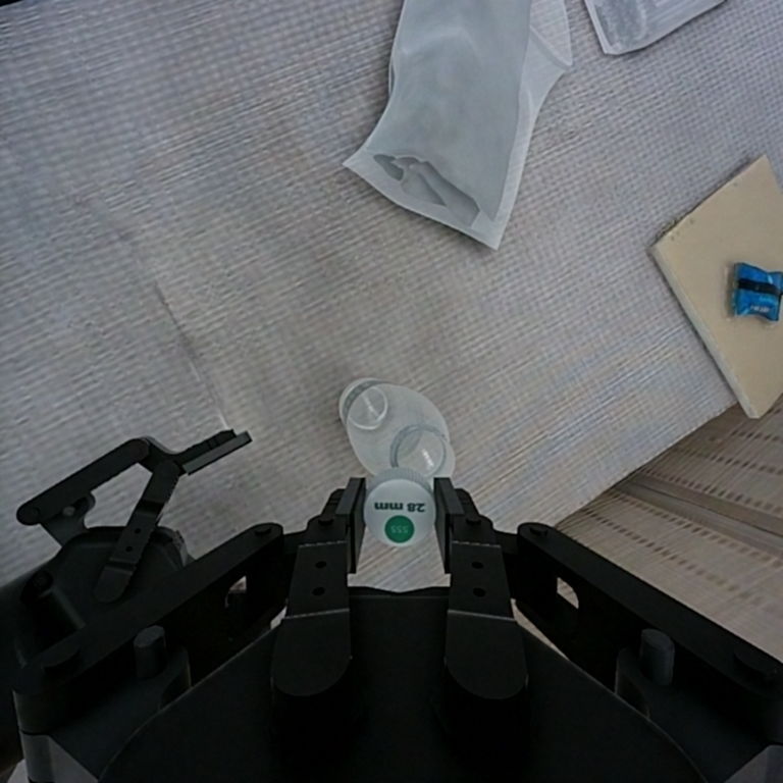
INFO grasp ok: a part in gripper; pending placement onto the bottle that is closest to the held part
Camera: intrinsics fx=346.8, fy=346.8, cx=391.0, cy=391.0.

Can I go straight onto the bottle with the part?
No. Swing the part's rear end 13° right and 3° up in the image, pivoting on its leading end. Shift the part 15.8 mm right and 14.6 mm up in the image. Then push it straight on.
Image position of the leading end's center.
(399, 499)
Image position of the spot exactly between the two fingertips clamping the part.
(399, 504)
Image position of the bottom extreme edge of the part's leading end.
(399, 532)
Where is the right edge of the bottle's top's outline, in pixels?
(455, 461)
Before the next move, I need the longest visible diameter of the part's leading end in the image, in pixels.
69 px
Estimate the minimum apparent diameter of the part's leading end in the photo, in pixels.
65 px
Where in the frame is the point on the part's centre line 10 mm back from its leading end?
(399, 509)
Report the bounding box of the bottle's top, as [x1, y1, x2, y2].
[402, 435, 455, 489]
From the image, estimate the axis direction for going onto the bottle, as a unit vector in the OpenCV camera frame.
[-0.21, -0.05, 0.98]
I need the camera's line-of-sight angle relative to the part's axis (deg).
24°
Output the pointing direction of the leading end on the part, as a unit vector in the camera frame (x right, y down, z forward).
[0.02, -0.11, 0.99]
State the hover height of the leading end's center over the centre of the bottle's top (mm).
5.7 mm
